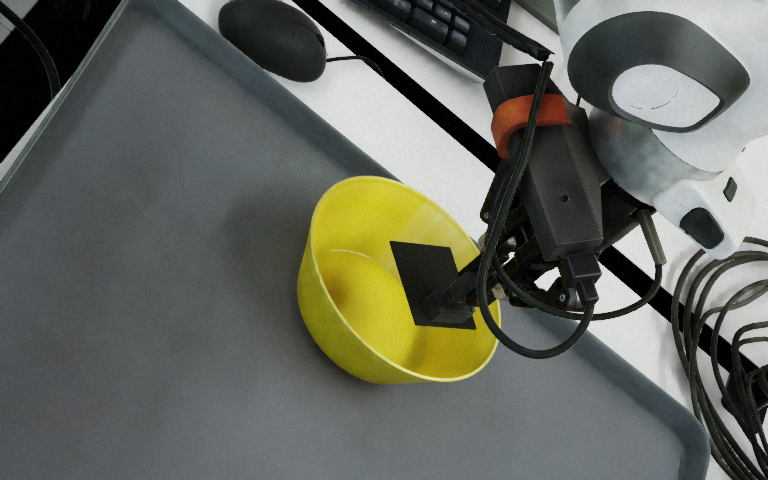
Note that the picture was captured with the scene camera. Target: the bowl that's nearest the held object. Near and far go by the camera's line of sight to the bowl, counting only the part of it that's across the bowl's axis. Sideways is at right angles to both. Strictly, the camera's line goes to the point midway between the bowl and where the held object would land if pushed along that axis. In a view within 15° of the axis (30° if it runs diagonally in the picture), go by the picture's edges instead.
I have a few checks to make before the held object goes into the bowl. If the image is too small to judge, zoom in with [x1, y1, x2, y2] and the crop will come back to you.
[320, 100, 700, 480]
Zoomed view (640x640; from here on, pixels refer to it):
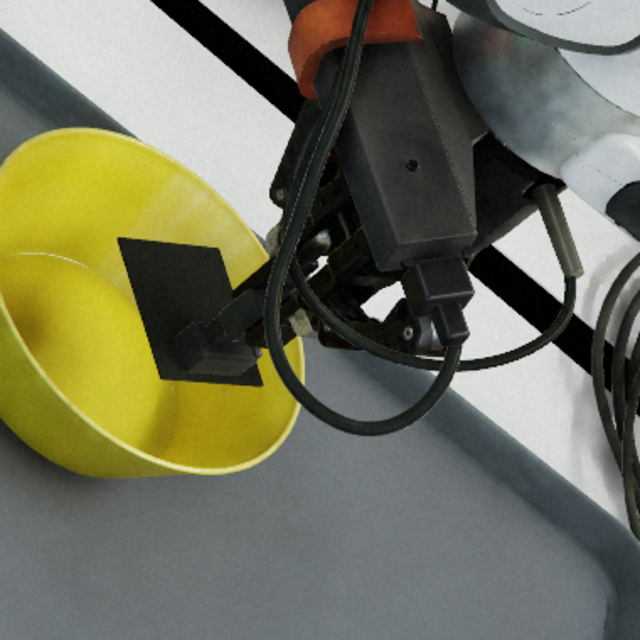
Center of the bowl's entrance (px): [149, 295]
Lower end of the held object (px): [189, 313]
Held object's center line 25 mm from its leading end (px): [223, 285]
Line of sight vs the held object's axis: 51.0°
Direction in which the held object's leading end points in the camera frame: [-0.59, 0.50, 0.63]
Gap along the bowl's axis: 9 mm
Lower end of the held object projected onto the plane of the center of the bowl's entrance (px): [176, 323]
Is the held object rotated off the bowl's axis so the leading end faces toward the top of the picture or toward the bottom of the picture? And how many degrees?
0.6° up
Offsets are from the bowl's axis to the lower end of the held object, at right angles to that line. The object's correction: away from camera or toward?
Toward the camera.
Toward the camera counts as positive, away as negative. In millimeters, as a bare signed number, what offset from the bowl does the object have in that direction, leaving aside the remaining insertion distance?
-2
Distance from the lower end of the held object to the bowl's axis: 18 mm
